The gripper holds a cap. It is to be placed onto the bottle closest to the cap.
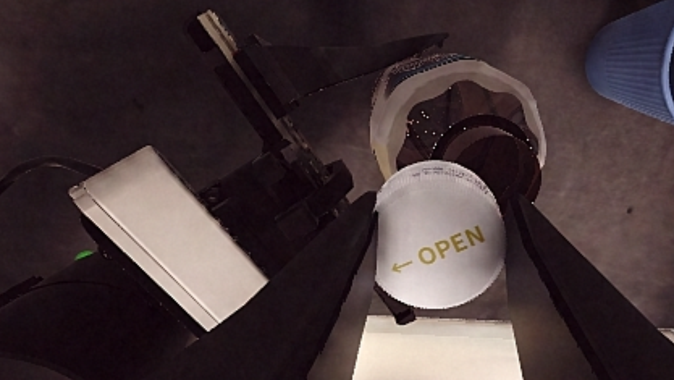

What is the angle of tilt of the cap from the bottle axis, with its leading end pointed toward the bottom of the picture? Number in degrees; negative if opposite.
-1.2
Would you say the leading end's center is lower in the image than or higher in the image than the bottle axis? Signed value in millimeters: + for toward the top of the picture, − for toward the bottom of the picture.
-7
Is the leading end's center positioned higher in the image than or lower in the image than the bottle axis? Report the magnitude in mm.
Lower, 7 mm
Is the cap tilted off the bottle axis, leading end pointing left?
No
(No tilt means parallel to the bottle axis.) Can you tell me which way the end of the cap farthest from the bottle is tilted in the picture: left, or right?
Left
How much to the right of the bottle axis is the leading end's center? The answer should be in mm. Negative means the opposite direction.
-17
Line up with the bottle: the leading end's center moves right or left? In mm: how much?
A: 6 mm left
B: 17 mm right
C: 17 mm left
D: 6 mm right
B
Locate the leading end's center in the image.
[434, 221]
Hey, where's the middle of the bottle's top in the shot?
[495, 182]
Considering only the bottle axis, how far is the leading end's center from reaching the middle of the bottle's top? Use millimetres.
6 mm
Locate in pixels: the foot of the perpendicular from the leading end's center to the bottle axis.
[503, 189]
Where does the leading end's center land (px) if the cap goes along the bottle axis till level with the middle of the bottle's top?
[431, 212]
